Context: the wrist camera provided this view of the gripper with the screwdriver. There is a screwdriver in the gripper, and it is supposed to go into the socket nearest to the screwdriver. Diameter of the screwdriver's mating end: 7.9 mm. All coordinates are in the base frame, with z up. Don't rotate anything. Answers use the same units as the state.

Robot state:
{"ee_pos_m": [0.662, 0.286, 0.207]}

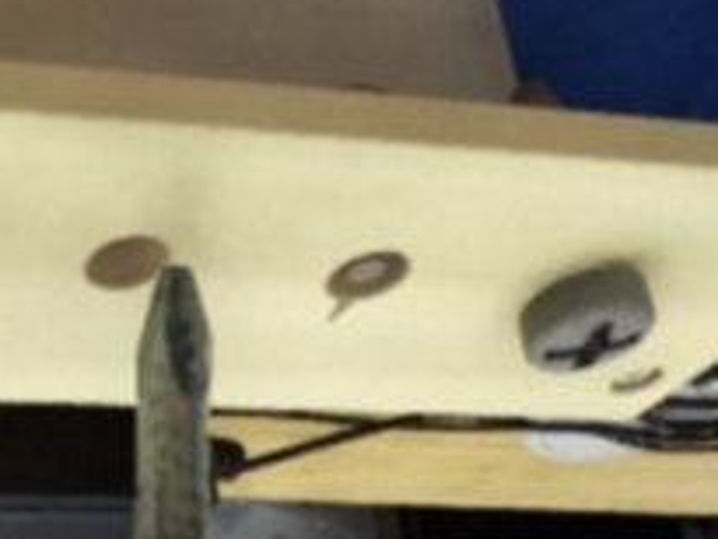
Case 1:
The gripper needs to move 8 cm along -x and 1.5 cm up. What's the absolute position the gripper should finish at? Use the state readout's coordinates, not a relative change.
[0.582, 0.286, 0.222]
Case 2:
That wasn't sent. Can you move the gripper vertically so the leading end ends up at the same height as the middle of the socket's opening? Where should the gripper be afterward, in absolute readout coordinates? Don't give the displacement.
[0.662, 0.286, 0.203]
